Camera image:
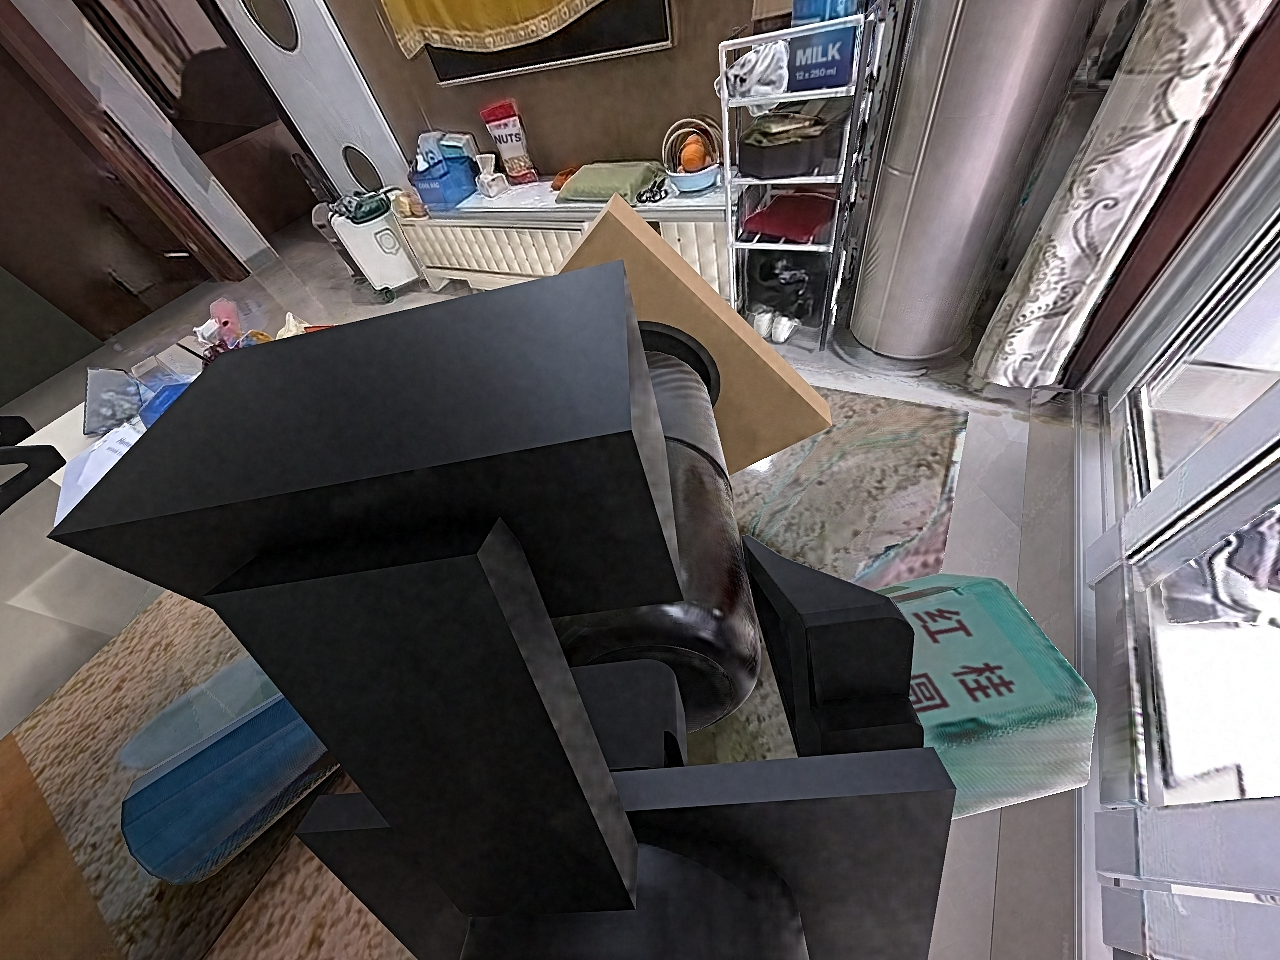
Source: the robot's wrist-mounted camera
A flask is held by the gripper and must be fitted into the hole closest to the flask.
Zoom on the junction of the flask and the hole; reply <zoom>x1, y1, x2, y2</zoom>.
<zoom>390, 220, 950, 780</zoom>
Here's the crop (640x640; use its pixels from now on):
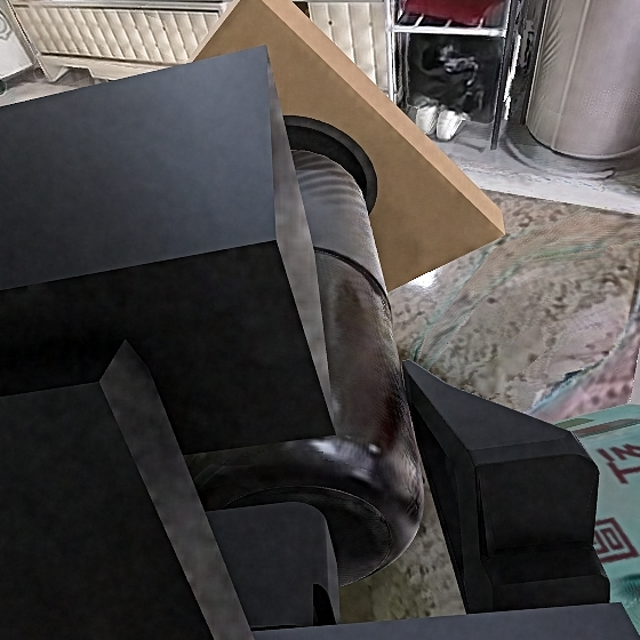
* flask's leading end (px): (292, 221)
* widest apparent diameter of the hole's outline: 146 px
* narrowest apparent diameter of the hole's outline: 111 px
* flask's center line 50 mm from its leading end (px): (293, 271)
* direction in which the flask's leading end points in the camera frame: [0.01, -0.58, 0.82]
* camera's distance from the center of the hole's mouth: 30.0 cm
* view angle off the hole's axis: 42°
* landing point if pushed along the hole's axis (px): (299, 187)
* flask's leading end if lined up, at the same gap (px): (286, 222)
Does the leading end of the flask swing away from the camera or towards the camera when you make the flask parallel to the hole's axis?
towards
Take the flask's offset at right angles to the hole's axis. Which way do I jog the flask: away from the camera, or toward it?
away
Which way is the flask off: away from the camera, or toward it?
toward
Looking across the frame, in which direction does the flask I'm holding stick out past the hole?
To the right.
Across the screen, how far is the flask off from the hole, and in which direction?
3 mm to the right
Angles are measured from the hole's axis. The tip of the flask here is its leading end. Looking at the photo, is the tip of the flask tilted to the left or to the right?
To the left.
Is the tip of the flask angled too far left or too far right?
Too far left
